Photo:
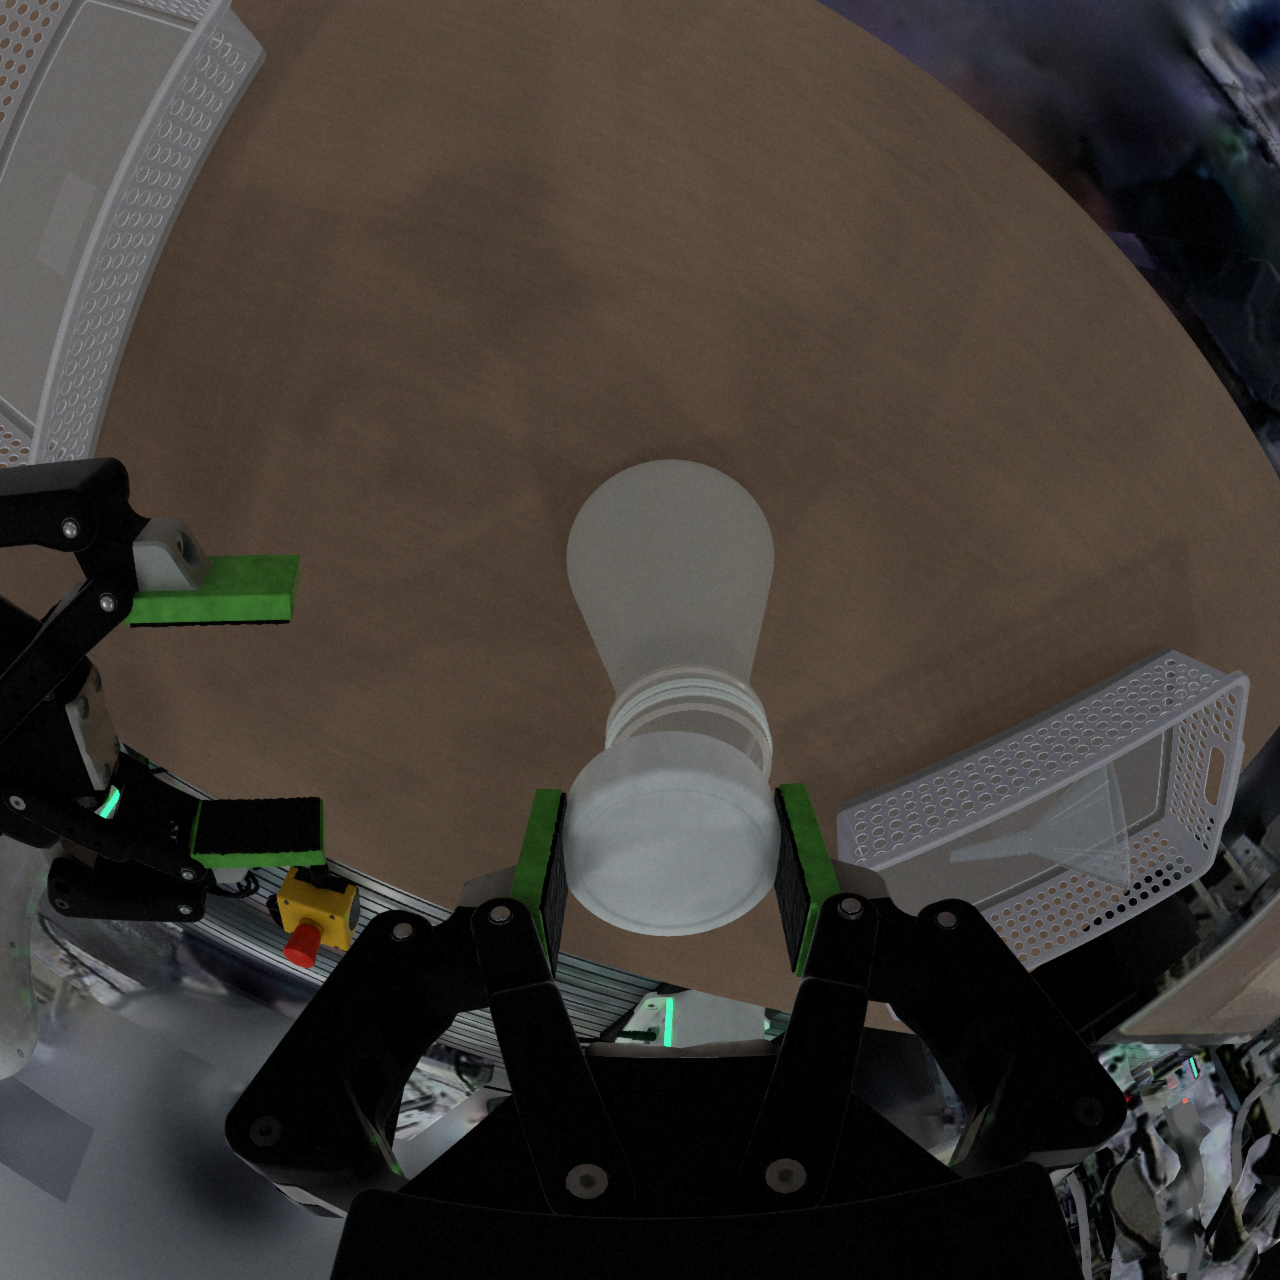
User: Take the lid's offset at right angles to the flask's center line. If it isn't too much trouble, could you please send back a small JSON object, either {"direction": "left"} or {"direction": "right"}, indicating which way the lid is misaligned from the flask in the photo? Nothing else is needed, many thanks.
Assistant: {"direction": "left"}

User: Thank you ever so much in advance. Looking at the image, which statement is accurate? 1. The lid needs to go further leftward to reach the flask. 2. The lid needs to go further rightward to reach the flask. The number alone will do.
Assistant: 2

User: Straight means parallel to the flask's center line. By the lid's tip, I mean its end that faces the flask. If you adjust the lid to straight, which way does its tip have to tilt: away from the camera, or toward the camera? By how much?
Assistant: Toward the camera, 6 degrees

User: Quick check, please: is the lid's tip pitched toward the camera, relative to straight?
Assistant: No

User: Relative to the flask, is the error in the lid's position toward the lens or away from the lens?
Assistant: Away from the lens

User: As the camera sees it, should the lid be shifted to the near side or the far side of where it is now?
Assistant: the near side

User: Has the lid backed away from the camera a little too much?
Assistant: Yes
